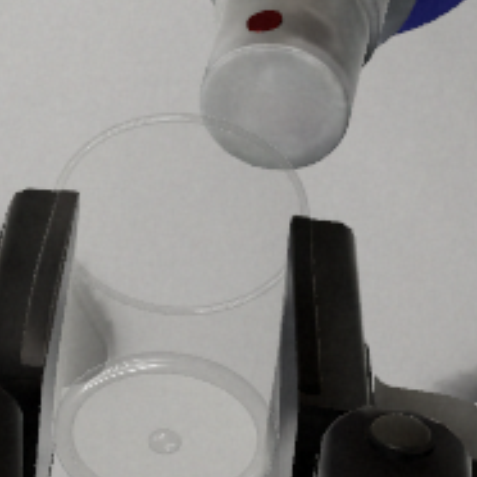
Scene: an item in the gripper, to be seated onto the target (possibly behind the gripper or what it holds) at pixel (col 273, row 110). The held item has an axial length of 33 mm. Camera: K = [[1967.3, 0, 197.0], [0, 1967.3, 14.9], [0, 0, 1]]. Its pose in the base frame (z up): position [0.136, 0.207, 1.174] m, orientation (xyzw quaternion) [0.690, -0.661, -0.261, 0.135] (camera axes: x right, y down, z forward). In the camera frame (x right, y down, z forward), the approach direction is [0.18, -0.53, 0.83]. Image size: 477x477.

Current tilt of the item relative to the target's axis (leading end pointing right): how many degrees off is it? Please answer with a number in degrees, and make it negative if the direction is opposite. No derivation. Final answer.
-8
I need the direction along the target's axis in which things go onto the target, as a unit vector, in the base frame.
[0.00, 0.00, -1.00]
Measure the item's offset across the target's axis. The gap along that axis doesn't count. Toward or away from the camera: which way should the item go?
Toward the camera
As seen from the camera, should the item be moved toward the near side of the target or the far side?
near
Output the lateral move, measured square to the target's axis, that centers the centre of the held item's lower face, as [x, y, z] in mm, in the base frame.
[1.6, -7.2, 0.0]
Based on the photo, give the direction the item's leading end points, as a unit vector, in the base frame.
[0.02, 0.14, -0.99]
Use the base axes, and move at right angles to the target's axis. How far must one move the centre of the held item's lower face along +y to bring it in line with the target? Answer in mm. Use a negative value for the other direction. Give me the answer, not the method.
-7
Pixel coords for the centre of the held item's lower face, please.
[180, 214]
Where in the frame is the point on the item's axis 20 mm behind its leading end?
[171, 345]
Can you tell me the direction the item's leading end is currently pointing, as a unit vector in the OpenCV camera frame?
[0.04, -0.55, 0.83]
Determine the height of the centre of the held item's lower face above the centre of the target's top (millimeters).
18
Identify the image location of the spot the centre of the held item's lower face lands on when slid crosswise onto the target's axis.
[247, 210]
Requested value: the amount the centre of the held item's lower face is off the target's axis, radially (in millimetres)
7
